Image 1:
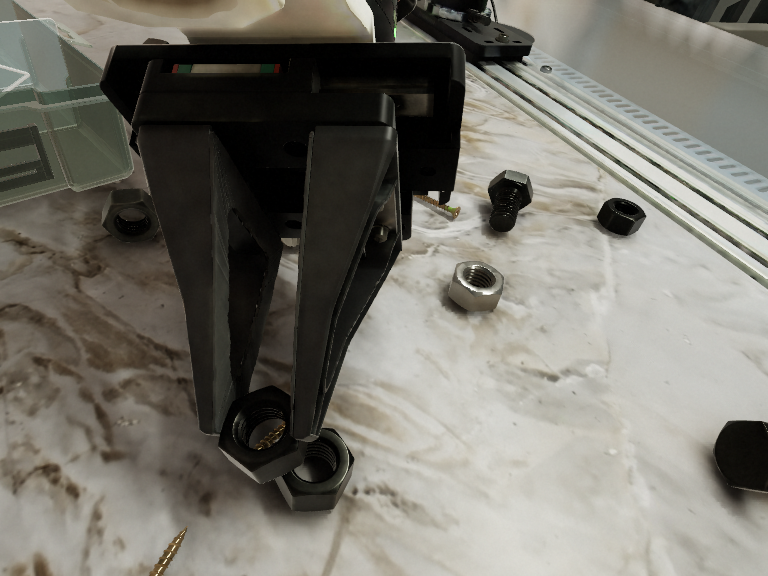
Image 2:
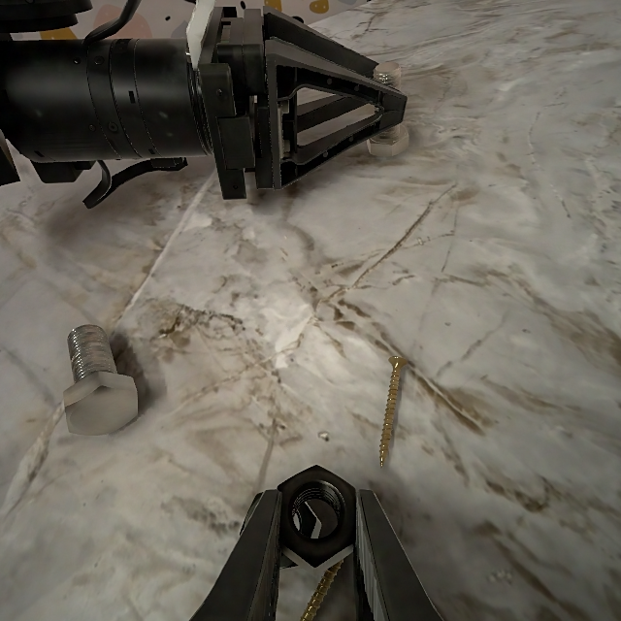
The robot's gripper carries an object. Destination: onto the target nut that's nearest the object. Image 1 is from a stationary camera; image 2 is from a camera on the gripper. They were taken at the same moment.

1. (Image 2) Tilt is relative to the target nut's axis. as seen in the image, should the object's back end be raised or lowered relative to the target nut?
it should be lowered.
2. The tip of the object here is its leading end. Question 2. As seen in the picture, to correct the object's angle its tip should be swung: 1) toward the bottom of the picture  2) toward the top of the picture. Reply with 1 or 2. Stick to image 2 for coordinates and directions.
2
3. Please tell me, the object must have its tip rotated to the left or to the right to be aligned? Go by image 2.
To the right.
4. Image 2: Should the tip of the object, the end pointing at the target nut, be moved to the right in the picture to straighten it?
Yes
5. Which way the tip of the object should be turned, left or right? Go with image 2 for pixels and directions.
It should be turned to the right.
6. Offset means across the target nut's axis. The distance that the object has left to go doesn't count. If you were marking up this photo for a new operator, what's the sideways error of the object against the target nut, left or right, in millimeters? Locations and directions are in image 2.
Right, 12.5 mm
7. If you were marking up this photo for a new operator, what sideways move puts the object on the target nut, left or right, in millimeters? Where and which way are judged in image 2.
Left, 12.5 mm
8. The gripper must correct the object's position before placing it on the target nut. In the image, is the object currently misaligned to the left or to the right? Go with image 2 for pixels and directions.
To the right
